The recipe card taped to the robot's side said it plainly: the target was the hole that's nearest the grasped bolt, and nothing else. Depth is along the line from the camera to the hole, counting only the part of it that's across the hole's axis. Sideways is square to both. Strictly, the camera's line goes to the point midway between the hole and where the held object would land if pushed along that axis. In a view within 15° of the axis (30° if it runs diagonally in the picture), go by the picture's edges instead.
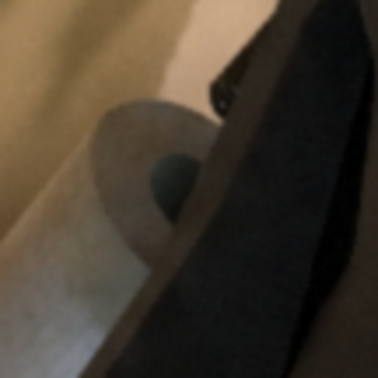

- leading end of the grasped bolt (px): [232, 108]
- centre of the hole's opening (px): [194, 198]
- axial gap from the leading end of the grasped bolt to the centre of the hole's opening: 5.0 mm
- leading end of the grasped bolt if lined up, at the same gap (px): [225, 162]
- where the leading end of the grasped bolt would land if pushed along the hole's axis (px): [202, 143]

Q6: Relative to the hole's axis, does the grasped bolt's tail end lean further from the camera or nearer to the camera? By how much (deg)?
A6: 3° further

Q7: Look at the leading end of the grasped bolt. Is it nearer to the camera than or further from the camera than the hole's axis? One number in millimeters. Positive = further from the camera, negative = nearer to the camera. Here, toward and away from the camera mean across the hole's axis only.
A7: 6.3

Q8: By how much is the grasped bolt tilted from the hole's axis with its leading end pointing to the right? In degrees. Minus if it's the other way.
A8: -1
